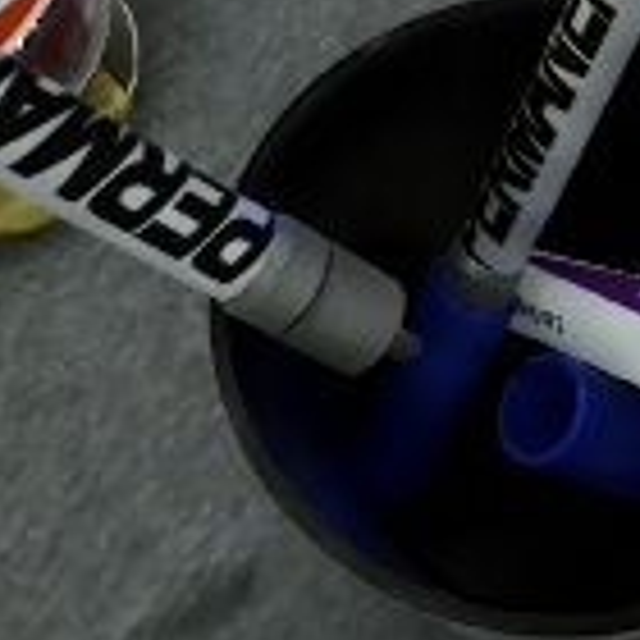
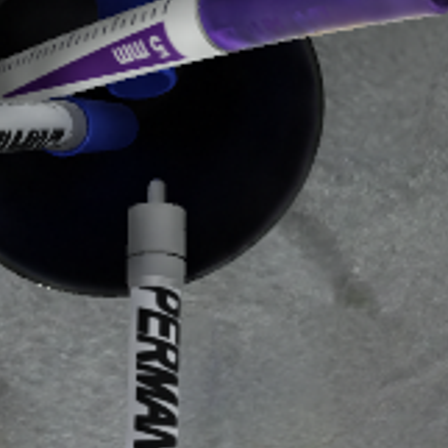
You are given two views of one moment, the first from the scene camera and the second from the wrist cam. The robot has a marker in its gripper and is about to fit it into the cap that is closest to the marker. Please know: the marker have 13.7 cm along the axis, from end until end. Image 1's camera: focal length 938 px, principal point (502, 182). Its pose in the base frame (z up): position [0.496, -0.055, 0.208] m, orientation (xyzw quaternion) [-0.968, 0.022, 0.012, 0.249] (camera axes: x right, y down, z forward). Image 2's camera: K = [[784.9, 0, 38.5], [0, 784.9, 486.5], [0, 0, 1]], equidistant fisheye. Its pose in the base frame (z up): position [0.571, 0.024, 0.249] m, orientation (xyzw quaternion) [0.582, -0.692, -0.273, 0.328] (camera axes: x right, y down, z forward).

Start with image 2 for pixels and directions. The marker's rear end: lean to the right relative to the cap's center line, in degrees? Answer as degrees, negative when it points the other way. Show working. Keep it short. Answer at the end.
Leading end at (156, 179)
50 mm back along its center line: (153, 395)
If it were straight, that would be at (181, 395)
The difference has a component of 28.6 px to the left
At about 4.55 px/mm, that's 28.6 / 4.55 = 6.3 mm
Its rear end leans asin(6.3 / 50) = 7° that way, so its leading end points to the right
Final answer: -7

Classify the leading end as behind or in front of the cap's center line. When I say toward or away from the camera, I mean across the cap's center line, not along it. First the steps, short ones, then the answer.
Image 2: leading end at (156, 179), cap at (141, 83)
Image 1: leading end at (415, 352), cap at (539, 407)
Let g be the gap along the axis, d the offset away from image 2's camera, and s the offset to the right in image 2
s ≈ 0.3 mm
In image 2 it looks 22.5 mm out along the axis: 0.89 g + 0.46 d = 22.5
In image 1 it looks -0.7 mm across the axis (down is positive): 0.63 d + 0.78 s = -0.7
Solving: g = 26.0 mm, d = -1.5 mm
Final answer: in front
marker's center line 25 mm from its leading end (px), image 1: (255, 262)
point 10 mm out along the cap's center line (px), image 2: (147, 120)
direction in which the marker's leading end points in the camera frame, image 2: [0.04, -1.00, -0.03]
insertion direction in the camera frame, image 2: [-0.09, -1.00, -0.02]
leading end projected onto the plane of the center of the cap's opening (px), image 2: (142, 80)
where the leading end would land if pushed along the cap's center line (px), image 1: (547, 405)

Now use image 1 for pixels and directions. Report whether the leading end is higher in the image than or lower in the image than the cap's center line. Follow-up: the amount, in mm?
higher, 0.7 mm
